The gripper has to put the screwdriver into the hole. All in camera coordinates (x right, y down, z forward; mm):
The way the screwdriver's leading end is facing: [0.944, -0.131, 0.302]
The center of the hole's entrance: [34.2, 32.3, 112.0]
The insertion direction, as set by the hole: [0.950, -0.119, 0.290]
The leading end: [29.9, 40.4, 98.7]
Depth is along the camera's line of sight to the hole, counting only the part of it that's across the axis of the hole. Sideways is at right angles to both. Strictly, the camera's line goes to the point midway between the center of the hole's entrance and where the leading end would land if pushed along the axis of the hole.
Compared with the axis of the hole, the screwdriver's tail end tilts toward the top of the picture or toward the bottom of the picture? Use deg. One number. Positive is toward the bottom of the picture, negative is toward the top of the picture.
1.0
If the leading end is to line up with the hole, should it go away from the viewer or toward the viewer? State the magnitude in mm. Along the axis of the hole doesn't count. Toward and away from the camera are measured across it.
Away, 7 mm
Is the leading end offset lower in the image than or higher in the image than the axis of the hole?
Lower
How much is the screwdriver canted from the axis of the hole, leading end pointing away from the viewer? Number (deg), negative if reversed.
0.4
